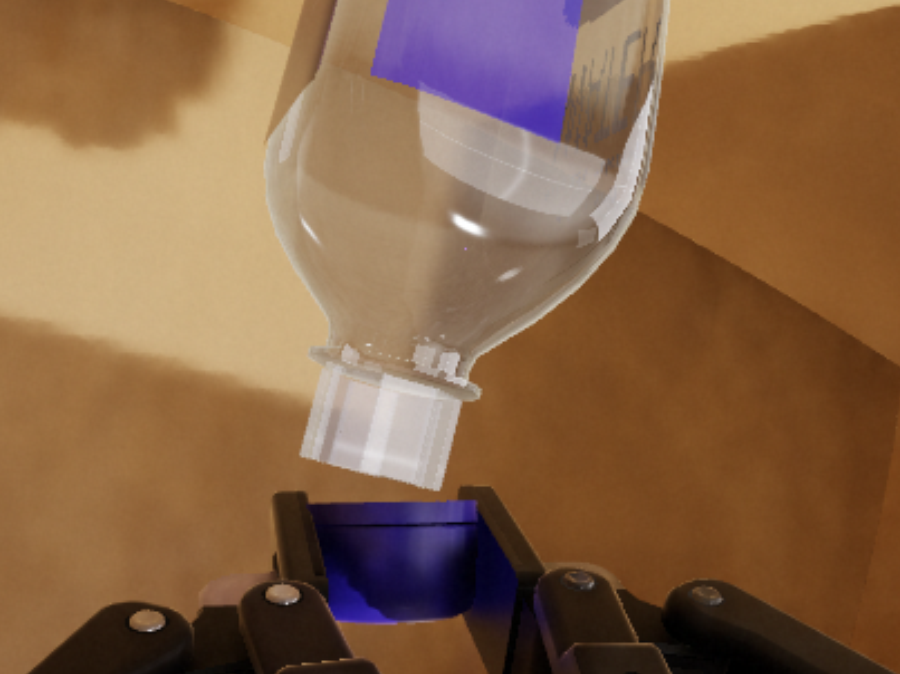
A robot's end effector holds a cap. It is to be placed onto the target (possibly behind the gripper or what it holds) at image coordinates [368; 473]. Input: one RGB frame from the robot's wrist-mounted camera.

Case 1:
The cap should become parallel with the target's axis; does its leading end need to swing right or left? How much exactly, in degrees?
Right, 15°
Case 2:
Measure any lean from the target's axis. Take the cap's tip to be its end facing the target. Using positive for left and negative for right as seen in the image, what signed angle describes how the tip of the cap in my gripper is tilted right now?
15°
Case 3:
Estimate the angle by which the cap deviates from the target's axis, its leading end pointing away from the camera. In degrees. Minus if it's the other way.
1
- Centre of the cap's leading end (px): [389, 502]
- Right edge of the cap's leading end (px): [476, 500]
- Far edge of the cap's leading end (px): [388, 502]
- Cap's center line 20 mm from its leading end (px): [390, 615]
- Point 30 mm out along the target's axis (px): [325, 636]
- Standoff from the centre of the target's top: 4.0 mm
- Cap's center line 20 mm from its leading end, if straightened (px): [360, 611]
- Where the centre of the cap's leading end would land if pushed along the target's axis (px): [395, 480]
